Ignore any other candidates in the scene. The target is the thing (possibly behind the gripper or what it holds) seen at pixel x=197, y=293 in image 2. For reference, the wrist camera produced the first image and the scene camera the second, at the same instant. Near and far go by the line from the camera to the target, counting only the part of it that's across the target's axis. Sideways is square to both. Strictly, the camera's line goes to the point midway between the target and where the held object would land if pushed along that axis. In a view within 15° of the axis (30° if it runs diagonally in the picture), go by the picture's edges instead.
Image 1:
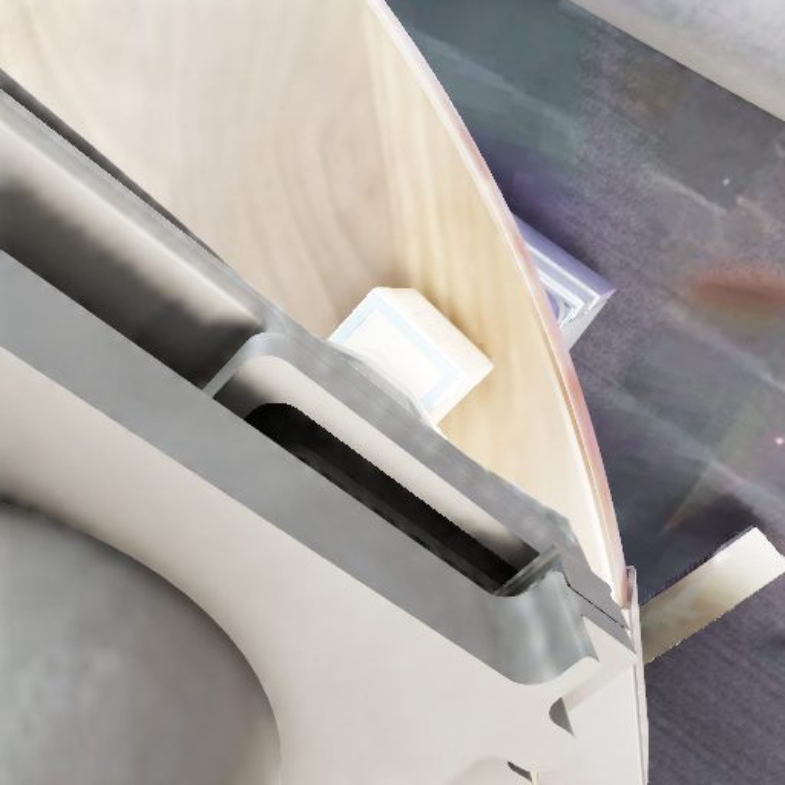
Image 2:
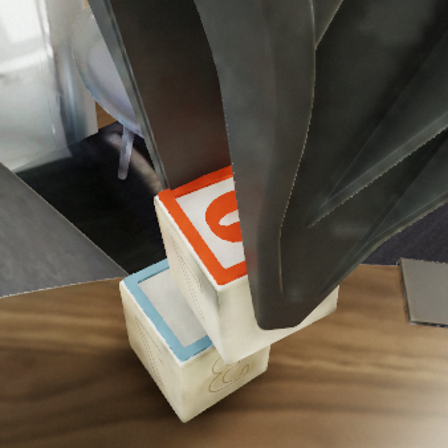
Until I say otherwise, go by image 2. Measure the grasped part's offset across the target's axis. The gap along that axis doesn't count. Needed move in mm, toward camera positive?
-1.4 mm
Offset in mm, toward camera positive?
1.4 mm
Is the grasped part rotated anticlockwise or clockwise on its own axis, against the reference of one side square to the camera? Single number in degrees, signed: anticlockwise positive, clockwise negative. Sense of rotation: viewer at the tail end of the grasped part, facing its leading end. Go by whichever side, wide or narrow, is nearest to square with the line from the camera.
+30.7
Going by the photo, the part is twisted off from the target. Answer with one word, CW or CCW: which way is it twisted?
CW
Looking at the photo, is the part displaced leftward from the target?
No
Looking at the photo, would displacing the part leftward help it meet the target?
Yes
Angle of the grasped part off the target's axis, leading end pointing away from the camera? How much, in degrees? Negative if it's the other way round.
+2.0
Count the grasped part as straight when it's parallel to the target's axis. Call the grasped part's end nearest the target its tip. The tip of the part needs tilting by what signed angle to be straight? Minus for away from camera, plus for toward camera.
+2.0°
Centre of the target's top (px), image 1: [375, 376]
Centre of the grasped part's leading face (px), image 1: [370, 439]
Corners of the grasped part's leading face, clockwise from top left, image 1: [287, 424], [378, 345], [460, 455], [362, 531]
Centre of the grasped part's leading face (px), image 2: [252, 294]
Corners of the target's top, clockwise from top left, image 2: [118, 278], [211, 237], [276, 309], [180, 361]
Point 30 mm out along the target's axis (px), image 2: [203, 206]
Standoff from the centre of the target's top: 4.1 mm
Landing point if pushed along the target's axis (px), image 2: [250, 304]
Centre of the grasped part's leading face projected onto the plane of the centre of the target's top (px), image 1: [376, 435]
